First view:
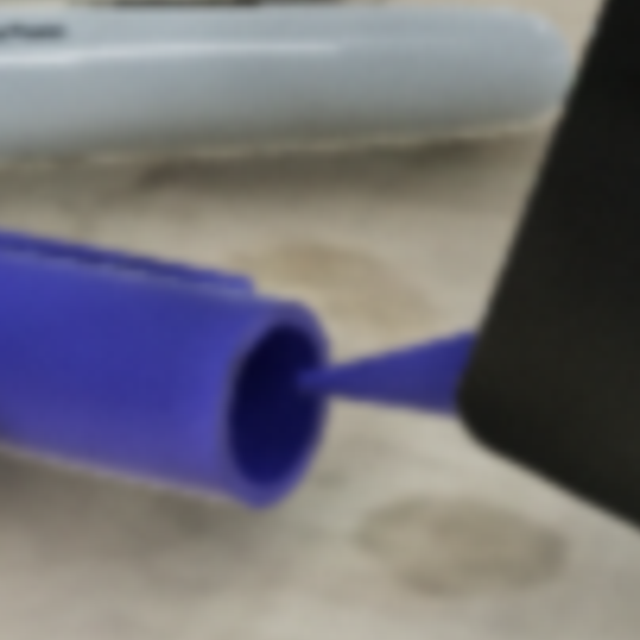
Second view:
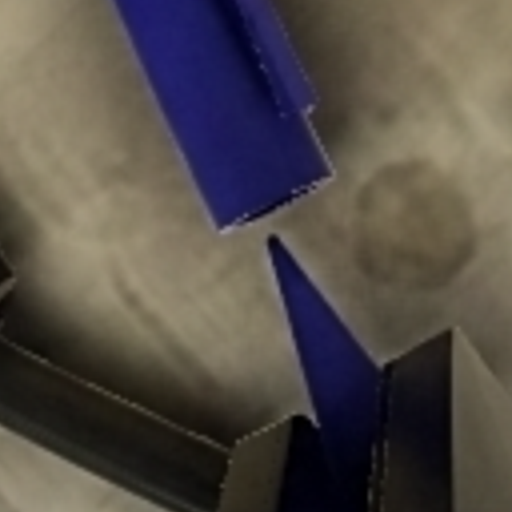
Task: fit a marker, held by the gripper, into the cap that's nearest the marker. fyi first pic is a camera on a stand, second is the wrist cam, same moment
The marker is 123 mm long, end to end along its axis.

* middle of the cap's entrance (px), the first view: [276, 405]
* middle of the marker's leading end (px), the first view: [298, 383]
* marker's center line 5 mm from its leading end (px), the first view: [380, 380]
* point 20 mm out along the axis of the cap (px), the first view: [602, 471]
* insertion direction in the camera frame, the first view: [-0.92, -0.19, 0.33]
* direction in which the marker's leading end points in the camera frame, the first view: [-0.94, 0.02, 0.33]
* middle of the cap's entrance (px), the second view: [277, 205]
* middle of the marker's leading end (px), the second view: [270, 236]
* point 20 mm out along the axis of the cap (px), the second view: [377, 406]
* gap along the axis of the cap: 2.3 mm
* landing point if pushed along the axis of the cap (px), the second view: [258, 212]
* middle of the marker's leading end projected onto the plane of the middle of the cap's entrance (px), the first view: [263, 376]
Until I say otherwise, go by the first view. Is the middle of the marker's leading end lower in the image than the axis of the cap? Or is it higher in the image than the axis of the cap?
higher
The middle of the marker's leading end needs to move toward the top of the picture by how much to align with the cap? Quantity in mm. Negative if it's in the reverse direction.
-1.4
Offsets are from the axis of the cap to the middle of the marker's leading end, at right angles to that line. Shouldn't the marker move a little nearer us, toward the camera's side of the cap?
No
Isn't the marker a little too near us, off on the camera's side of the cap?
Yes
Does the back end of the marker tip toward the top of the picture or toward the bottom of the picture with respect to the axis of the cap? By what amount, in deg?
12 deg up
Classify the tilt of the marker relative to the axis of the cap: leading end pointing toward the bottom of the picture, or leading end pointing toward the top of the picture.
down
